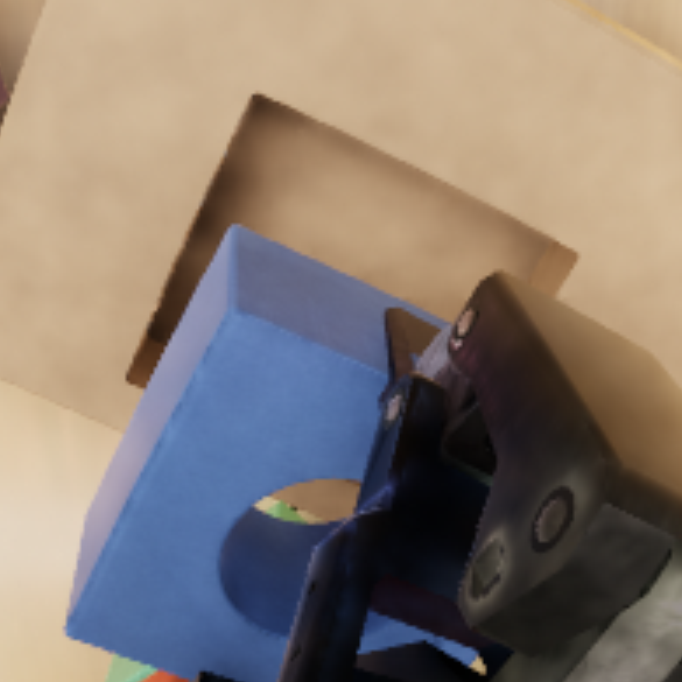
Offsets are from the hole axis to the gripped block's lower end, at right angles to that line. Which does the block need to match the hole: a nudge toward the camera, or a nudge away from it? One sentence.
It needs a nudge toward the camera.
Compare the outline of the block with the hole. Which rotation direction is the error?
Clockwise
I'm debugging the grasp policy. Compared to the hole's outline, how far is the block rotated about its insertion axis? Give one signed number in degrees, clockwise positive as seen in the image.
3°
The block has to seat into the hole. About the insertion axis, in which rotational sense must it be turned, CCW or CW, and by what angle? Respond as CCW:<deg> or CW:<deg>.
CCW:3
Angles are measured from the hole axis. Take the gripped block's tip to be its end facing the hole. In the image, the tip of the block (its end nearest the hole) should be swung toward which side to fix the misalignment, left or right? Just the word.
right
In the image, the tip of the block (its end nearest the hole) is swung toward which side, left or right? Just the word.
left
